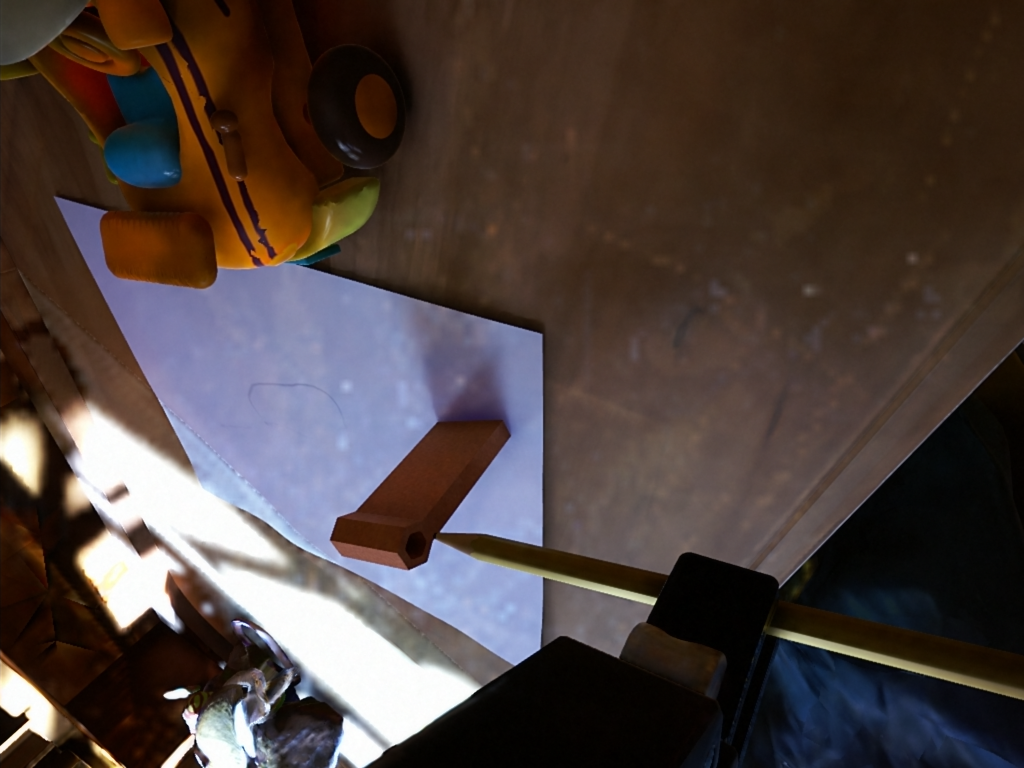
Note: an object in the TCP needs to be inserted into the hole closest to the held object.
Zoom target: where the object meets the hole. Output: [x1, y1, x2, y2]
[390, 470, 520, 600]
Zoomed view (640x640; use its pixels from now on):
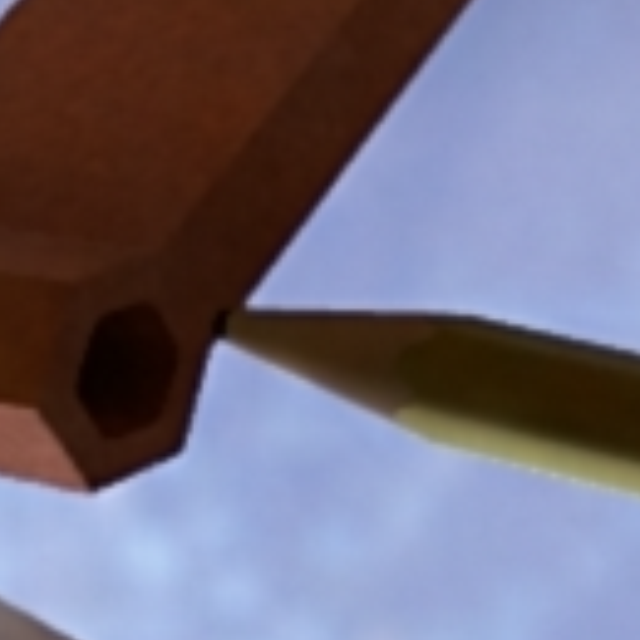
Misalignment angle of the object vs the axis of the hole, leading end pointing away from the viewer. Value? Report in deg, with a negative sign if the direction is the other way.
-9
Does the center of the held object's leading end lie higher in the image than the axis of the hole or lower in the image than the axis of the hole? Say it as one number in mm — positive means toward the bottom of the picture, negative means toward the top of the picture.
-4
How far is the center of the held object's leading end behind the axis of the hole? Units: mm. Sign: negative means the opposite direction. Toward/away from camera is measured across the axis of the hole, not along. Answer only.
2
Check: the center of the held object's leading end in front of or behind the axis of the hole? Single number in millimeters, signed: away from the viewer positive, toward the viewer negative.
2
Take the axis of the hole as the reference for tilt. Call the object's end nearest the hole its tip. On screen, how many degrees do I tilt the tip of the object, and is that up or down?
3°, down
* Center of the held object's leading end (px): [216, 322]
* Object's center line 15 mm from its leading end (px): [418, 370]
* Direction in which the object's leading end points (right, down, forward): [-0.86, -0.06, 0.51]
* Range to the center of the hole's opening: 18.6 cm
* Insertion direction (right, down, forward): [-0.78, 0.05, 0.62]
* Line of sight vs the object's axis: 54°
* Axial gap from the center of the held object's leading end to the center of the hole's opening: 5 mm
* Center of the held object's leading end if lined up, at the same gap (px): [184, 380]
